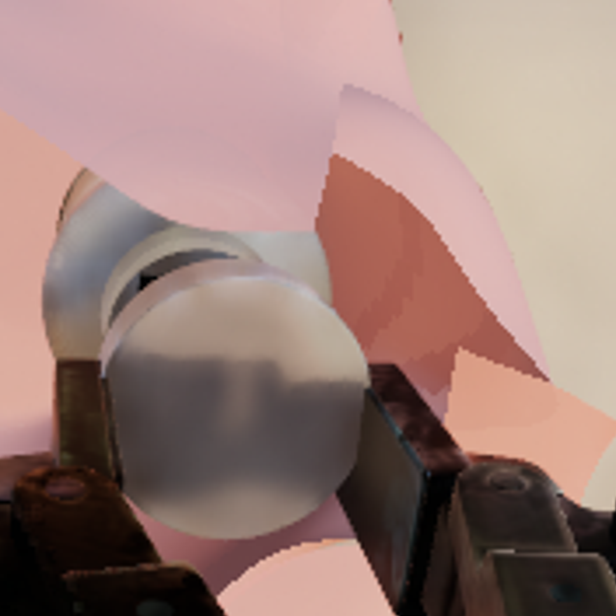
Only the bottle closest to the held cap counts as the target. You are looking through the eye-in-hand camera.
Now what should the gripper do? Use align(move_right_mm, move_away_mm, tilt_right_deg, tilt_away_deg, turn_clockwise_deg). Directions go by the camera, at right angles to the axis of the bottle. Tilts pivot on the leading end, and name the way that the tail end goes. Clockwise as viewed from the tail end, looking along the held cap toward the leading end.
align(-1.7, -1.5, -1, 0, 0)
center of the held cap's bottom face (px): [225, 386]
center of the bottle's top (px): [197, 338]
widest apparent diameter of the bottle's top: 184 px
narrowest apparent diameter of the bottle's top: 173 px
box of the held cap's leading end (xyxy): [94, 259, 353, 506]
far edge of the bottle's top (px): [224, 420]
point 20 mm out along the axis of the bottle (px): [209, 374]
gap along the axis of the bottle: 23 mm
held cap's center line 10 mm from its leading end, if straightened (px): [232, 408]
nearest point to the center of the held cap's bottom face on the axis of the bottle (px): [211, 381]
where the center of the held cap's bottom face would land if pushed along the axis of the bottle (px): [210, 343]
